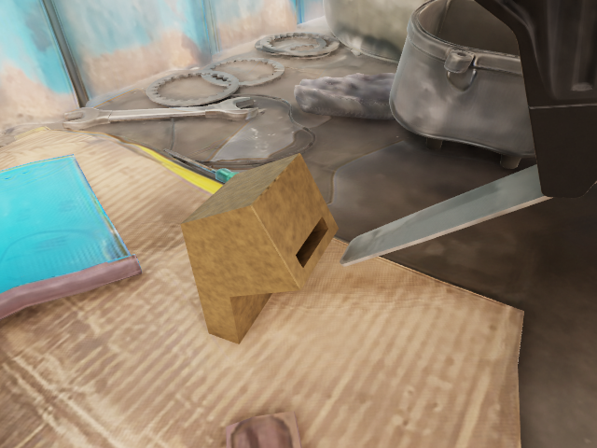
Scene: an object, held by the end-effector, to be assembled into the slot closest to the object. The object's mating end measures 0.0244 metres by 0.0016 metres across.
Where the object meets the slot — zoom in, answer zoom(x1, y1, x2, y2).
zoom(260, 120, 560, 420)
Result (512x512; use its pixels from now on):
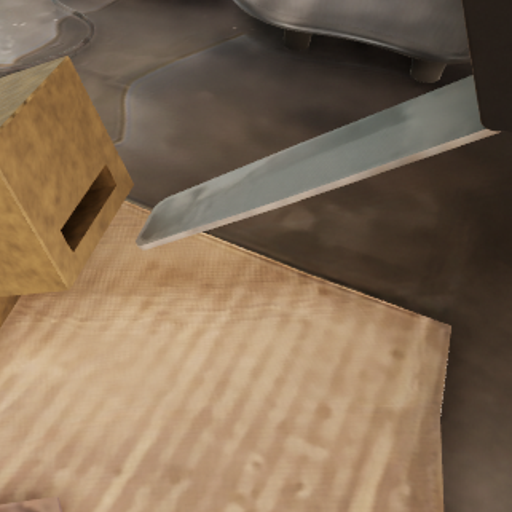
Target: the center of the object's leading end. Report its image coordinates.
x=145, y=226
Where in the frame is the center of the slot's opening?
x=90, y=206
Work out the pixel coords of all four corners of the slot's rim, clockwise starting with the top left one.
x=106, y=163, x=117, y=184, x=72, y=253, x=59, y=230
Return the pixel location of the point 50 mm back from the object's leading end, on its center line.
x=308, y=166
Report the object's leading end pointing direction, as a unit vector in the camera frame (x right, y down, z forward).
[-0.69, 0.33, 0.64]
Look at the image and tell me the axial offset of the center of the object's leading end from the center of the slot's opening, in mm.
2.8 mm
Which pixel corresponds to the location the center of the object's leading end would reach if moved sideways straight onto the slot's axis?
x=99, y=204
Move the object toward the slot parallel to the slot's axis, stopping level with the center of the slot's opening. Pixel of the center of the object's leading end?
x=137, y=227
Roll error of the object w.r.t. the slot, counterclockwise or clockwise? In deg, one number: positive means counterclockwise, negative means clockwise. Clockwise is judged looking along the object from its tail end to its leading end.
-1
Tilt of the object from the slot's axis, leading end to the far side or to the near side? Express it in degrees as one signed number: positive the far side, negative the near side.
+6
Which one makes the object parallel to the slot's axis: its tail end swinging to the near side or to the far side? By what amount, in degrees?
Far side, 6°
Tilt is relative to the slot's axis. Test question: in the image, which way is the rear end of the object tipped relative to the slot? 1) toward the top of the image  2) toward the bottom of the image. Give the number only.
1
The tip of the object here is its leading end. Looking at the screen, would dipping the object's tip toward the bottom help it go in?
No
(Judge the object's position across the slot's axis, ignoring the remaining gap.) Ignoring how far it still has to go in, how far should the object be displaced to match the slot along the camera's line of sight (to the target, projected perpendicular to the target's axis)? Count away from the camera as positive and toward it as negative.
-21.3 mm
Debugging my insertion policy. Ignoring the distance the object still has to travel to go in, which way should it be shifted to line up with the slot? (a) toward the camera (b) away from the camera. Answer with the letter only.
a
